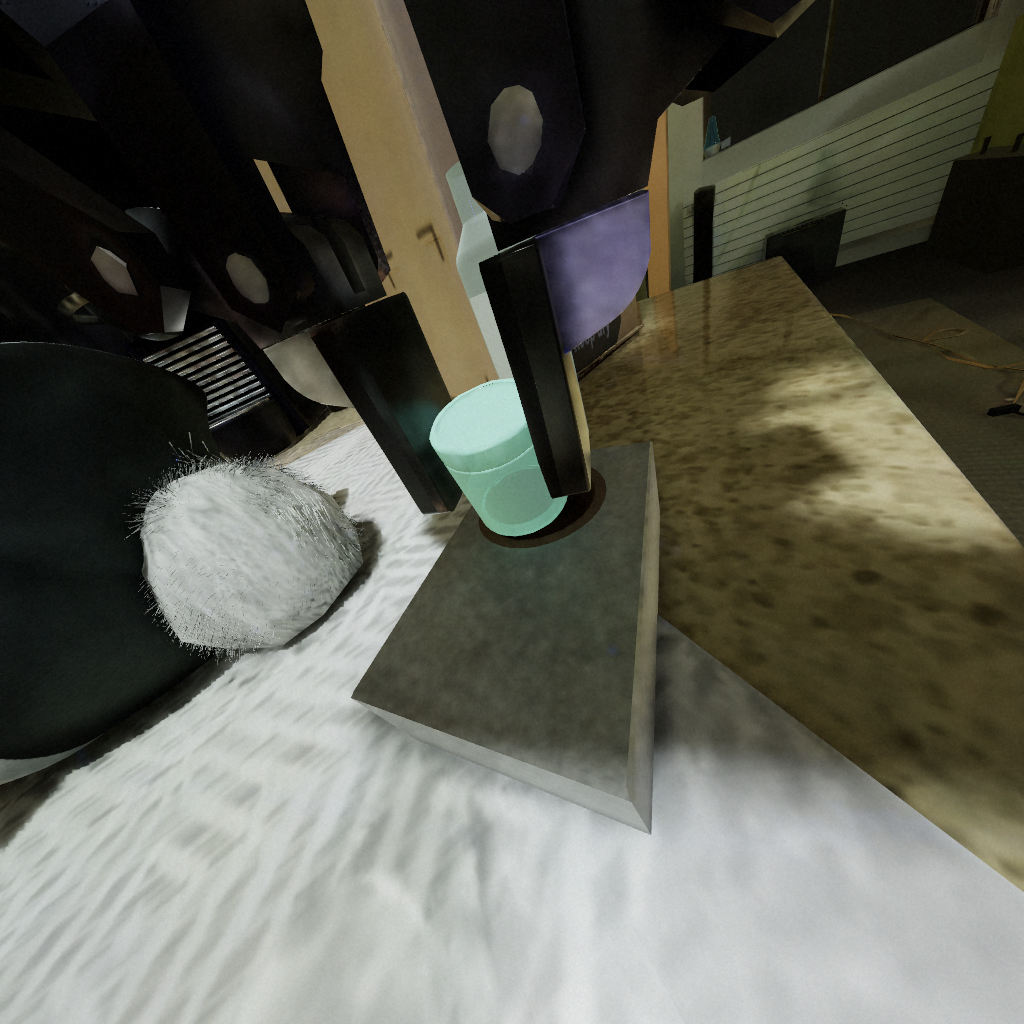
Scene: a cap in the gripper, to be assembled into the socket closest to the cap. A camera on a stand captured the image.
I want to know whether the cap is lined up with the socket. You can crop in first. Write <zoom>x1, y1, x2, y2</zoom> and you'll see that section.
<zoom>410, 370, 700, 660</zoom>
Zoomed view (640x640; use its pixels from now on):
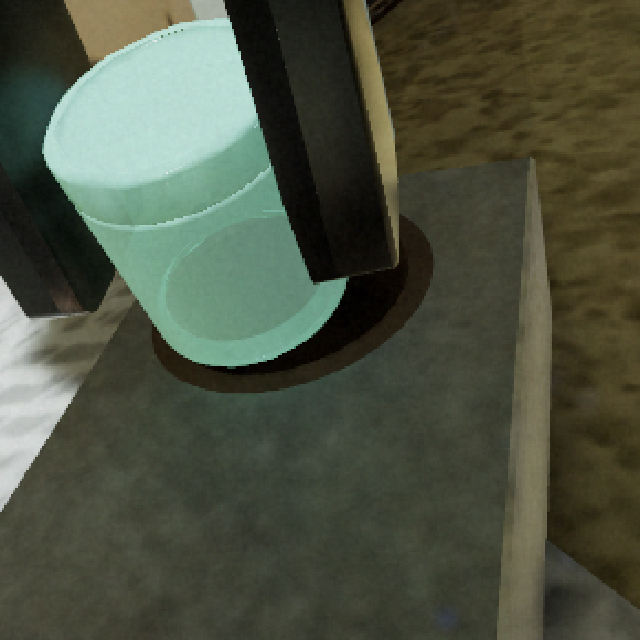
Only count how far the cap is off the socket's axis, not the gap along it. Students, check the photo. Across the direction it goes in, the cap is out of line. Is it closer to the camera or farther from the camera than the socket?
Closer
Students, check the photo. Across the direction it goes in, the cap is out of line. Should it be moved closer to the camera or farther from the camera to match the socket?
Farther
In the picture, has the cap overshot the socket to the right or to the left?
It has overshot to the left.
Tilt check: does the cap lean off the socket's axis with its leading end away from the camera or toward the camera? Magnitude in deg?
12° away
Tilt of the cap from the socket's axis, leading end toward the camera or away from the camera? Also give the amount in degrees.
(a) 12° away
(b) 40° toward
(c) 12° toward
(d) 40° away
a
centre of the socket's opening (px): (284, 285)
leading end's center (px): (249, 283)
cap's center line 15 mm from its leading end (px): (201, 184)
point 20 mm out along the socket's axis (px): (223, 130)
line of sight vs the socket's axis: 55°
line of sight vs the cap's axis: 45°
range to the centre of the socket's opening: 8.0 cm
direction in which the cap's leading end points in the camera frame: [0.33, 0.60, 0.73]
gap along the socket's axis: 2.9 mm
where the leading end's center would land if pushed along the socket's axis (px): (257, 303)
